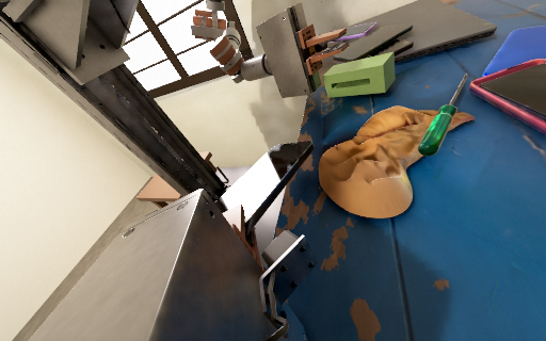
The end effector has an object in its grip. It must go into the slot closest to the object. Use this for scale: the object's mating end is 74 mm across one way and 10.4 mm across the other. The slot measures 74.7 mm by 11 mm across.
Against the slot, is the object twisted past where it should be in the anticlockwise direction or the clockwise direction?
anticlockwise

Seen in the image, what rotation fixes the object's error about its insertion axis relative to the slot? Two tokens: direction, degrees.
clockwise 6

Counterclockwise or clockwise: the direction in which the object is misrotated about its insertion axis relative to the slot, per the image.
counterclockwise

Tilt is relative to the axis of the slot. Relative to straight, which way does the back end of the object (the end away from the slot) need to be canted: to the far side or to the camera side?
Far side

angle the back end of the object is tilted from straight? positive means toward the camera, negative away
+15°

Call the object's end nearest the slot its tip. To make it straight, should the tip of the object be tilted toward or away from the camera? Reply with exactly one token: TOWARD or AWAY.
TOWARD
